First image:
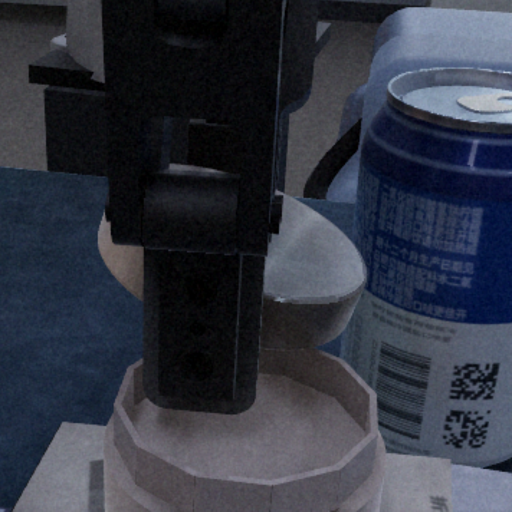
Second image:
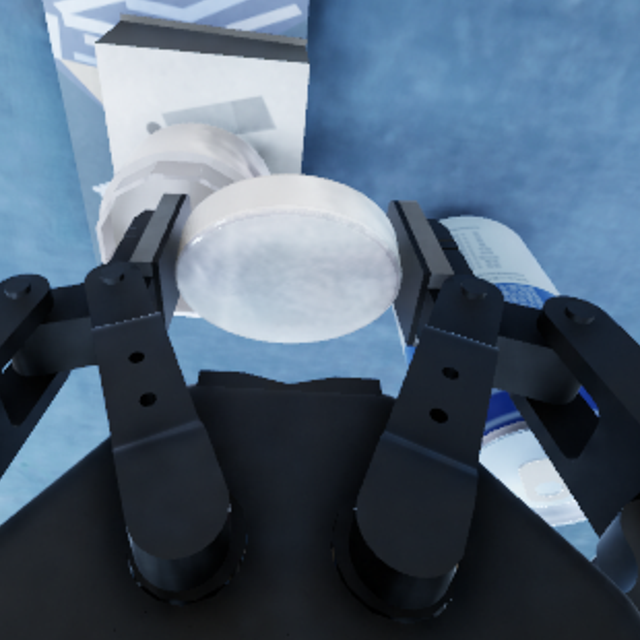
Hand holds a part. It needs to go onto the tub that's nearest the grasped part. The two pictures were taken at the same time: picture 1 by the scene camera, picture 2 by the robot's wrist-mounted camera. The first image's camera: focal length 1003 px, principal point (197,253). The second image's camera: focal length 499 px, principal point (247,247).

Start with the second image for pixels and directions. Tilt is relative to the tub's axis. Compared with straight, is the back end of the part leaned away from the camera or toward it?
Away from the camera
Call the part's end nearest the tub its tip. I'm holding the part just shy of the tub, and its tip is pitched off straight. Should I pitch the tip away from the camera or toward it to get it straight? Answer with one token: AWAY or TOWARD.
AWAY
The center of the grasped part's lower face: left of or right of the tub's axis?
right
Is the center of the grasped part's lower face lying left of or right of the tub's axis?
right
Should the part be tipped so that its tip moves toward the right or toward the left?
Its tip should move toward the right.
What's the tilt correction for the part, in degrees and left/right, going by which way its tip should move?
4° right
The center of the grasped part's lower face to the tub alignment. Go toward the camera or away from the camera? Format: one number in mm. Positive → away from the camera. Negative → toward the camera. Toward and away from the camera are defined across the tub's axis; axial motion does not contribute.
14.0
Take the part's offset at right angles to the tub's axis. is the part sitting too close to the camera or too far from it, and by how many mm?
too close to the camera, 14.0 mm
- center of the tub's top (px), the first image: (247,398)
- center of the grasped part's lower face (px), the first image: (223,273)
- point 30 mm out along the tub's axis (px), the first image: (255,261)
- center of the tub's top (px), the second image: (179,250)
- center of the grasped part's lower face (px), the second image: (286,251)
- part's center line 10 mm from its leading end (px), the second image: (286,281)
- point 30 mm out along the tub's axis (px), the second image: (156,315)
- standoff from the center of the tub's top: 10.2 mm
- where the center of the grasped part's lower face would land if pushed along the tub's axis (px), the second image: (287,232)
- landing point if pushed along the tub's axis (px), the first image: (221,314)
